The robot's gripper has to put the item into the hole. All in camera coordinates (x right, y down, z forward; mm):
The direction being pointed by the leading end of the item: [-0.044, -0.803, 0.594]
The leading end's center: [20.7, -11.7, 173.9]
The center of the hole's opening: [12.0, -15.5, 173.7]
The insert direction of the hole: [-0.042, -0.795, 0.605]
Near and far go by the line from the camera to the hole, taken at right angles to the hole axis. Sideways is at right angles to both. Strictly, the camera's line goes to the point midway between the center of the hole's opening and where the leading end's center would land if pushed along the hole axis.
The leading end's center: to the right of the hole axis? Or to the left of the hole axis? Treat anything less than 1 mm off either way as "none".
Right
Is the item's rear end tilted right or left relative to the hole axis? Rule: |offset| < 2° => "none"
none
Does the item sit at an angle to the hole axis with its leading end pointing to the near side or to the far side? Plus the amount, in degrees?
1° to the near side
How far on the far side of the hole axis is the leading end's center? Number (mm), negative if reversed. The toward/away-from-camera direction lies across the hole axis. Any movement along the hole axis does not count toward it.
3.8
